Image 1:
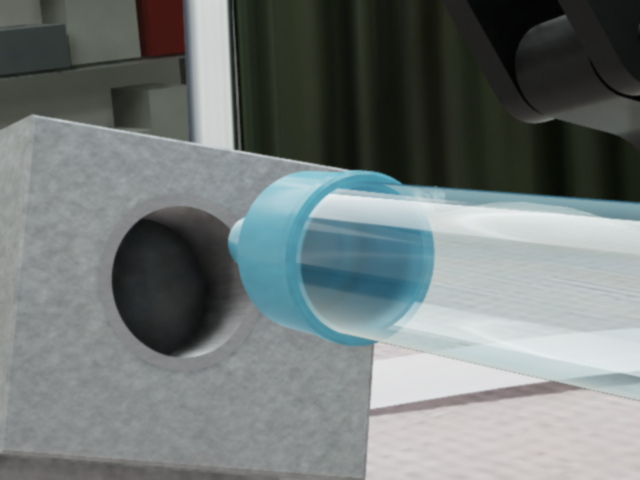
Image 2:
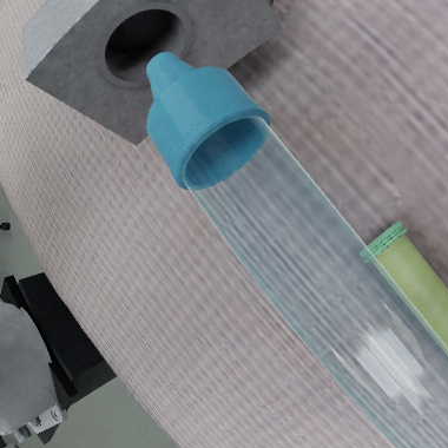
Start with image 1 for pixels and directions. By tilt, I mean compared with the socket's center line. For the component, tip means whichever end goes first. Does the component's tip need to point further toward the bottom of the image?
Yes
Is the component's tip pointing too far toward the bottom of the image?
No
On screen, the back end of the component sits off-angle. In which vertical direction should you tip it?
Up
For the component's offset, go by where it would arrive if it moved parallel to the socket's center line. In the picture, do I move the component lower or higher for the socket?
Move it lower in the picture.
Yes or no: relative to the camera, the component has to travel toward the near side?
Yes
